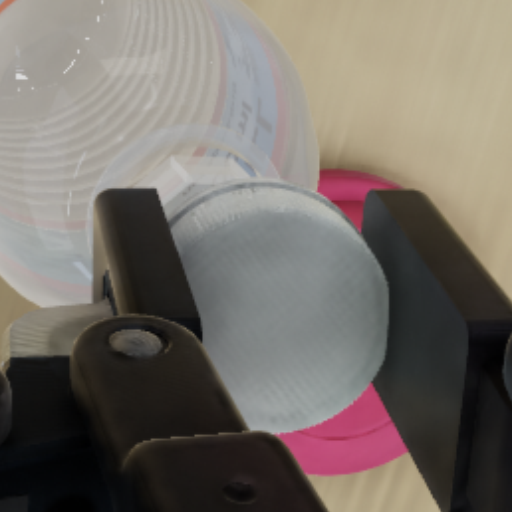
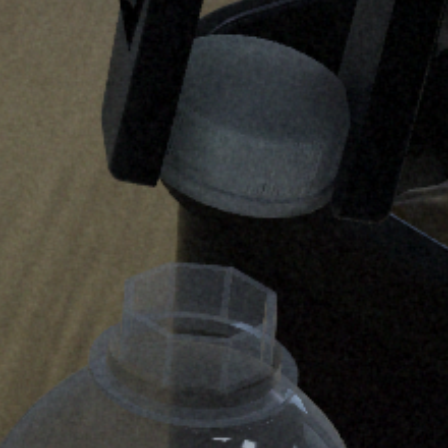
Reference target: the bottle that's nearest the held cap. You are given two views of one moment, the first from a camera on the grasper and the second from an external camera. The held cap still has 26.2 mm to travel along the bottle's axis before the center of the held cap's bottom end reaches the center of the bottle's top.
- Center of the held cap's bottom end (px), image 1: (253, 290)
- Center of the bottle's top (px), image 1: (208, 248)
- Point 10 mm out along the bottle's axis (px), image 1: (230, 275)
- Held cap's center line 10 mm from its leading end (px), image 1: (269, 317)
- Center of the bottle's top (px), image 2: (200, 301)
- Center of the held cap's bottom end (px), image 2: (238, 158)
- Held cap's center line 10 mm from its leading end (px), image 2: (255, 99)
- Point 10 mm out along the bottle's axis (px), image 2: (206, 241)
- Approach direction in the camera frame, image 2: [-0.06, 0.87, 0.50]
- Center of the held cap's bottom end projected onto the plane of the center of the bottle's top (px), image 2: (220, 319)
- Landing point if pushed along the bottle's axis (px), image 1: (192, 216)

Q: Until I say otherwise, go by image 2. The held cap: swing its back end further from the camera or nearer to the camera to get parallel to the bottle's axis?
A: Further

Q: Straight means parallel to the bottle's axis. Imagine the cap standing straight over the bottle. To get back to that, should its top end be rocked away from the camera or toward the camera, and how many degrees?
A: Away from the camera, 4 degrees.

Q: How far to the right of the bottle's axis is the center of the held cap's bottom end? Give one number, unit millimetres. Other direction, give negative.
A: 3.2

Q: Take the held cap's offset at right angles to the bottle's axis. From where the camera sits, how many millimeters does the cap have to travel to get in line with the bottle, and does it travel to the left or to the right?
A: 3.2 mm, to the left

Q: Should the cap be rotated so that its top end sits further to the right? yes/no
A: no

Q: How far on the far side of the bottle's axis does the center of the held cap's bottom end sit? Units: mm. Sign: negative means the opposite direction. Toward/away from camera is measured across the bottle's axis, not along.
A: -4.5

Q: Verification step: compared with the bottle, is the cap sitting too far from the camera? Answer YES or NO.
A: NO

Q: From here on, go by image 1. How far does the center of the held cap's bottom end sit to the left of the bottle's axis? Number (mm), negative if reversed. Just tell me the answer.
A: 2.6

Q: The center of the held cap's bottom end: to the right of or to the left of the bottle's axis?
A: Left

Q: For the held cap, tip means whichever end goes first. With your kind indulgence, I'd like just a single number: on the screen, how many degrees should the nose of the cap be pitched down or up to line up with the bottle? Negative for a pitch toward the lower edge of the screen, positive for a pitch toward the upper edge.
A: +5°

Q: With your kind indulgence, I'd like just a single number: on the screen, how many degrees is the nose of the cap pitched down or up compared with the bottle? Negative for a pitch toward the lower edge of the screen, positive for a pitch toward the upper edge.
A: -5°
